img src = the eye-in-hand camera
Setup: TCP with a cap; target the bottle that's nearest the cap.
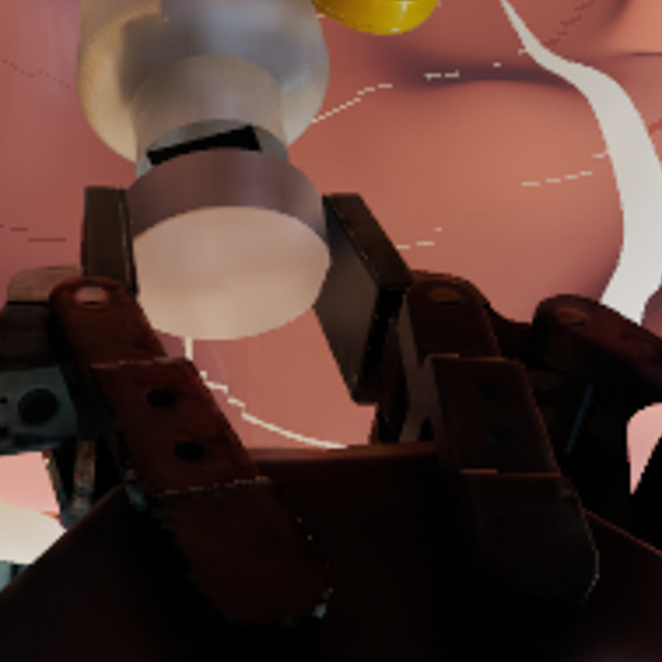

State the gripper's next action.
Swing the cap's back end 3.9° farther from the camera, pivoting on its leading end. Move the cap 1.9 mm farther from the camera. Then push it straight on.
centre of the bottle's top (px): (213, 172)
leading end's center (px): (218, 223)
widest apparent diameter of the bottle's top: 155 px
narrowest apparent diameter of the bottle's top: 100 px
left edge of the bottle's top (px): (135, 181)
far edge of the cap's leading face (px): (224, 286)
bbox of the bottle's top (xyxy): [135, 119, 290, 220]
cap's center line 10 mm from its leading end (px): (222, 266)
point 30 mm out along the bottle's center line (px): (225, 302)
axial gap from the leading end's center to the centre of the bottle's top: 13.9 mm
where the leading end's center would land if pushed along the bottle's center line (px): (213, 166)
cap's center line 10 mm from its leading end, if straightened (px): (222, 268)
